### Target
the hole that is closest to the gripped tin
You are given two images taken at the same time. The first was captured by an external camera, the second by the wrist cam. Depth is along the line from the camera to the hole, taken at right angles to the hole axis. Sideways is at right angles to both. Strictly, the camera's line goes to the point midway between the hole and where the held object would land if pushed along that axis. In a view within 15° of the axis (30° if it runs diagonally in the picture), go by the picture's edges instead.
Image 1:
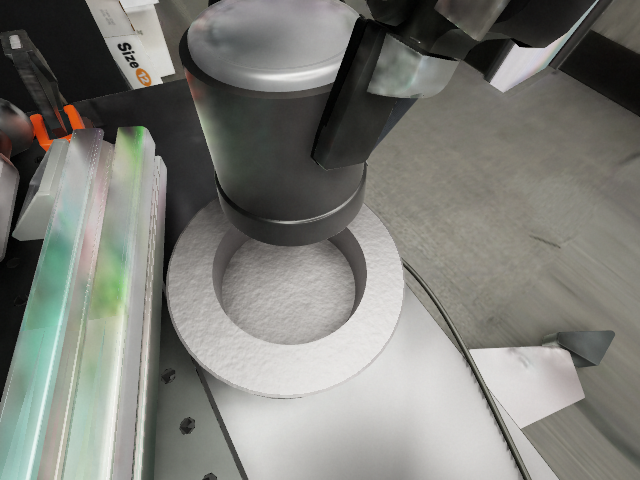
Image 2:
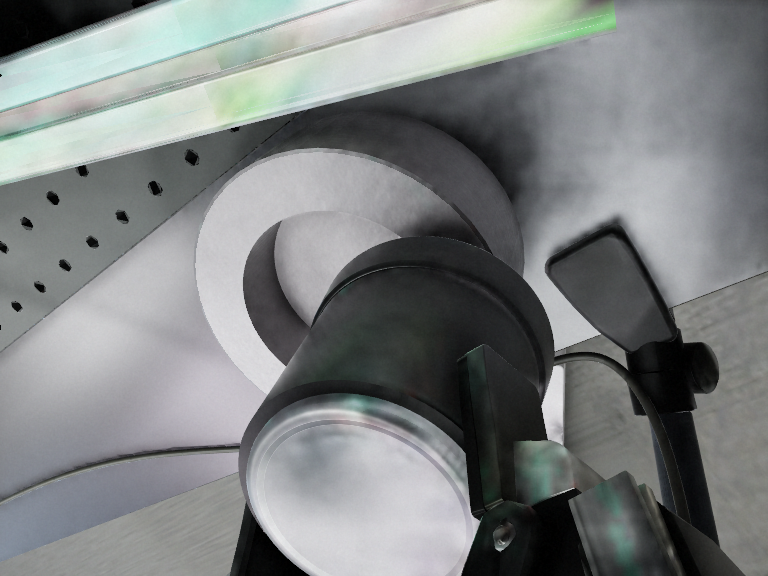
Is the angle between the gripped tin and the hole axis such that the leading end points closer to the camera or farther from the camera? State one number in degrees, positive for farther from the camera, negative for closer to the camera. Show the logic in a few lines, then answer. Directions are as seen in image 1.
If it were straight, the gripped tin would be seen about 40° from end-on
It's seen about 42° from end-on
Its rear end leans 42 - 40 = 2° farther from the camera, so its leading end points closer to the camera
Answer: -2
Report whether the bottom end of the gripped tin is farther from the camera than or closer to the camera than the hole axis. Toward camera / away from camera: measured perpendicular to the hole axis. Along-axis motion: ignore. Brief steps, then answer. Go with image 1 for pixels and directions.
Image 1: leading end at [292, 184], hole at [292, 264]
Image 2: leading end at [432, 347], hole at [341, 311]
Let g be the gap along the axis, d the offset away from image 1's camera, and s the offset to the right in image 1
s ≈ -2.5 mm
In image 1 it looks 41.5 mm out along the axis: 0.41 g + 0.91 d + 0.02 s = 41.5
In image 2 it looks -6.1 mm out along the axis: 0.63 g - 0.42 d + 0.66 s = -6.1
Solving: g = 18.0 mm, d = 37.6 mm
Answer: farther
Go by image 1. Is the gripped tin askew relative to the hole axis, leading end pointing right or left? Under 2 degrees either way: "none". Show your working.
Leading end at [292, 184]
50 mm back along its center line: [284, 93]
If it were straight, that would be at [298, 96]
The difference has a component of 13.5 px left
At about 2.72 px/mm, that's 13.5 / 2.72 = 5.0 mm
Its rear end leans asin(5.0 / 50) = 6° that way, so its leading end points right
Answer: right
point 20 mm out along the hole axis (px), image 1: [293, 246]
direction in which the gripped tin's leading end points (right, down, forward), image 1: [-0.02, 0.51, 0.86]
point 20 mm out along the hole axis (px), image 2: [321, 343]
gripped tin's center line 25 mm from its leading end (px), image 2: [414, 391]
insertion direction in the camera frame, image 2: [0.29, -0.49, 0.82]
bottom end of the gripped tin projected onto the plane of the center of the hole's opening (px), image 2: [443, 316]
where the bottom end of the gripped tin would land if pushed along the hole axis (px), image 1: [291, 205]
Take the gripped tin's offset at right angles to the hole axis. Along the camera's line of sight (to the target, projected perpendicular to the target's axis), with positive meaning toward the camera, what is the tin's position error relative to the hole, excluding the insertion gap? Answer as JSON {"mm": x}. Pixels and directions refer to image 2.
{"mm": 18.7}
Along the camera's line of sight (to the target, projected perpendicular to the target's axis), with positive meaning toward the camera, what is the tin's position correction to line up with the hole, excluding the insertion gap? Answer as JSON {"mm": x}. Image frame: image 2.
{"mm": -18.7}
